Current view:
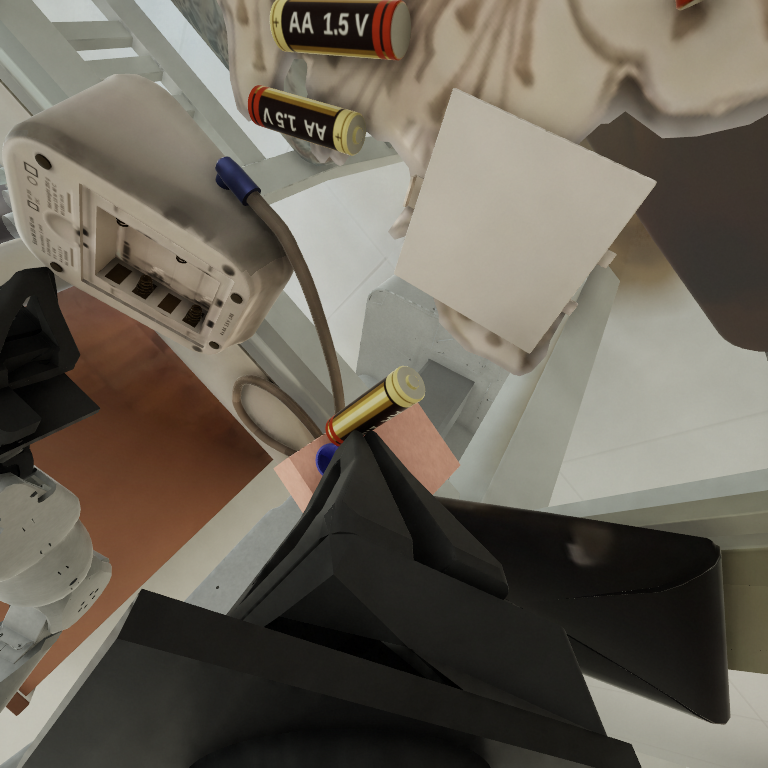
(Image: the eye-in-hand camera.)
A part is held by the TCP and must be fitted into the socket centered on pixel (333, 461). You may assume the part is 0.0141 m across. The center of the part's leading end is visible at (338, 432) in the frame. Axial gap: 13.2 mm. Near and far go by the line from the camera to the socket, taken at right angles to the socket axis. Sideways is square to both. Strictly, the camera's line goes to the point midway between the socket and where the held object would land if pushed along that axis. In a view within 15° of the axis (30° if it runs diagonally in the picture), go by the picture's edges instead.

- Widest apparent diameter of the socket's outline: 34 px
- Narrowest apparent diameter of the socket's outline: 29 px
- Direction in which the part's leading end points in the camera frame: [-0.60, 0.44, 0.66]
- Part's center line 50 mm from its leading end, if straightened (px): (404, 386)
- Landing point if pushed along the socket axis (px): (325, 441)
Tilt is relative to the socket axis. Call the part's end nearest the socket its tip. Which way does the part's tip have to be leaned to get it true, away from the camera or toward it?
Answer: Away
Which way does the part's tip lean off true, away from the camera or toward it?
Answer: Toward
